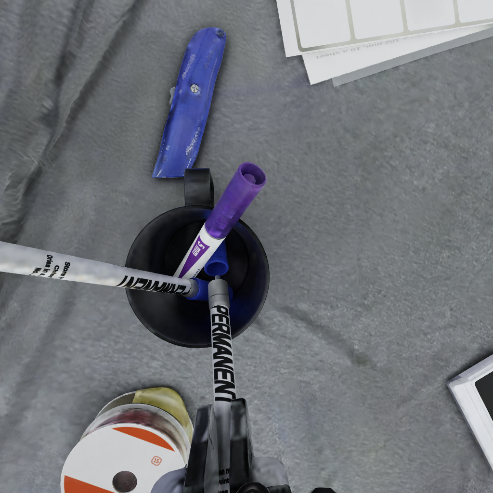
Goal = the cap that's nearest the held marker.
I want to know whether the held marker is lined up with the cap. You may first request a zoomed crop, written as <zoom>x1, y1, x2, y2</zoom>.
<zoom>170, 240, 270, 340</zoom>
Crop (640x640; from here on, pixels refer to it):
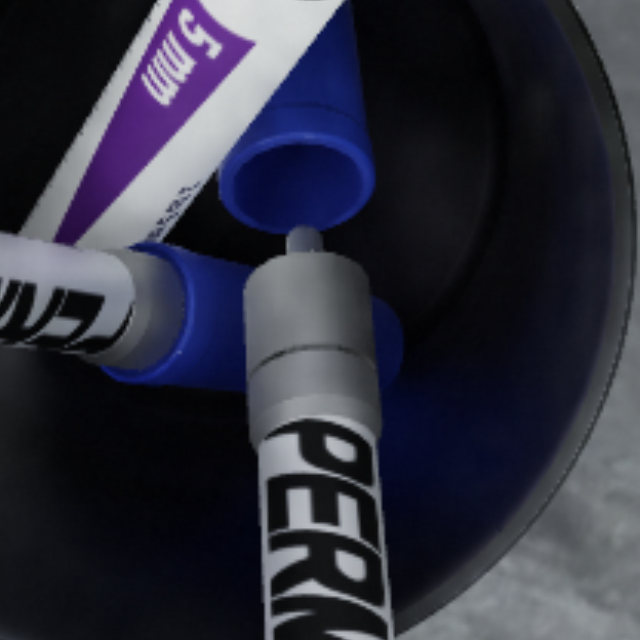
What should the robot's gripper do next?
It's lined up and straight, so slide it straight in.
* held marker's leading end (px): [303, 229]
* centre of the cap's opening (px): [297, 186]
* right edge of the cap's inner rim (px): [364, 180]
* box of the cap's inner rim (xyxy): [231, 142, 363, 228]
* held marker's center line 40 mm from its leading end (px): [325, 577]
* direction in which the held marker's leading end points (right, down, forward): [-0.12, -0.72, 0.69]
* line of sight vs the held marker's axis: 52°
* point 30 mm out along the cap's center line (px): [315, 423]
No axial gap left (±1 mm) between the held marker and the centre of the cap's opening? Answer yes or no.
no
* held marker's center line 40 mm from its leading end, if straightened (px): [329, 573]
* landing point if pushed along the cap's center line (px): [300, 187]
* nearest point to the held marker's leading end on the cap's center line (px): [301, 228]
